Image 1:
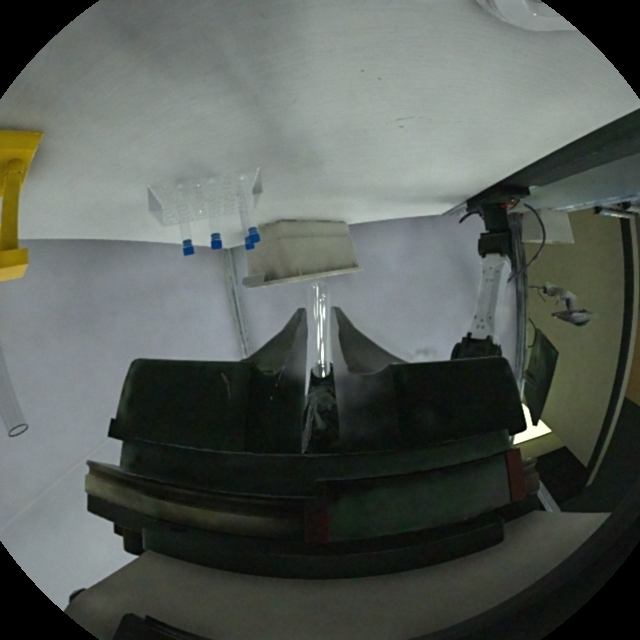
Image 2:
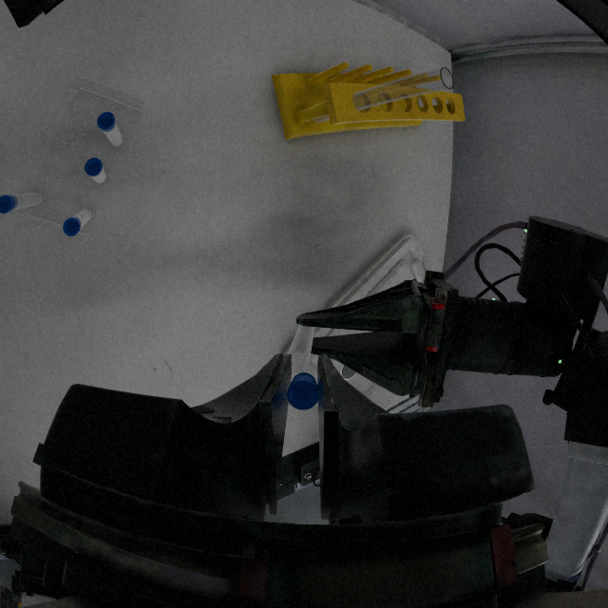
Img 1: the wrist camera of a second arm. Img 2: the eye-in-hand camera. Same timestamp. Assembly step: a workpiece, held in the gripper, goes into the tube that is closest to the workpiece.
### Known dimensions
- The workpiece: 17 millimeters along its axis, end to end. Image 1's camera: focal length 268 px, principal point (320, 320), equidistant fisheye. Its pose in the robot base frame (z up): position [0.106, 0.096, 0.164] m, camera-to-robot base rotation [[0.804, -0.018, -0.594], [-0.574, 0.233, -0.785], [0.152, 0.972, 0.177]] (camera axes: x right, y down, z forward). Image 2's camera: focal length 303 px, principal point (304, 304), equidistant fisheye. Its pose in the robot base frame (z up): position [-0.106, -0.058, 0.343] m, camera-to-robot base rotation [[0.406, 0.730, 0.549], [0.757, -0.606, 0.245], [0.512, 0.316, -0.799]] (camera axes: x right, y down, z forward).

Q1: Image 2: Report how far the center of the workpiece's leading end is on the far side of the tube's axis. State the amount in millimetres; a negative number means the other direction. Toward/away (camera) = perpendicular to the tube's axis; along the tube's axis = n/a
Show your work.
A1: Image 2: leading end at (304, 382), tube at (297, 362)
Image 1: leading end at (326, 387), tube at (321, 370)
Let g be the gap along the axis, d the offset away from image 2's camera, and s the offset to the right in image 2
s ≈ 5.6 mm
In image 2 it looks 8.3 mm out along the axis: 0.39 g + 0.92 d - 0.04 s = 8.3
In image 1 it looks 12.7 mm out along the axis: 0.54 g - 0.13 d + 0.83 s = 12.7
Solving: g = 15.6 mm, d = 2.7 mm
So: 2.7
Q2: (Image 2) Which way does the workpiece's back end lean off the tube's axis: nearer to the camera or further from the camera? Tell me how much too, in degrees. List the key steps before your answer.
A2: Leading end at (304, 382)
10 mm back along its center line: (303, 390)
If it were straight, that would be at (302, 393)
The difference has a component of 2.9 px nearer to the camera
At about 2.05 px/mm, that's 2.9 / 2.05 = 1.4 mm
Its back end leans asin(1.4 / 10) = 8° that way, so its leading end points further from the camera
So: 8° nearer
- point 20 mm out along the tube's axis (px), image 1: (321, 384)
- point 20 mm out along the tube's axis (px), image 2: (292, 379)
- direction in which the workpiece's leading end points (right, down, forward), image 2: [0.04, -0.06, 1.00]
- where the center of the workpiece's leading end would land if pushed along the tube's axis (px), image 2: (306, 369)
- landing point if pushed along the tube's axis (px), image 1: (326, 376)
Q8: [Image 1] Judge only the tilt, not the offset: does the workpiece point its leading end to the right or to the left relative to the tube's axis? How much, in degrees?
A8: Unclear from this view: somewhere between 2° right and 30° right. A closer look or another angle would help.
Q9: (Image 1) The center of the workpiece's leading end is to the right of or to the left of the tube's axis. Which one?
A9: right
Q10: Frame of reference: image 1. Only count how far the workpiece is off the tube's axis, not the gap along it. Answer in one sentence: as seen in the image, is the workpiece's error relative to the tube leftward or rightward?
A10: Its error is rightward.
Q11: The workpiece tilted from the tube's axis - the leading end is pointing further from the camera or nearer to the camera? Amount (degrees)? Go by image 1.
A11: Unclear from this view: probably between 14° nearer and 14° further. A closer look or another angle would help.
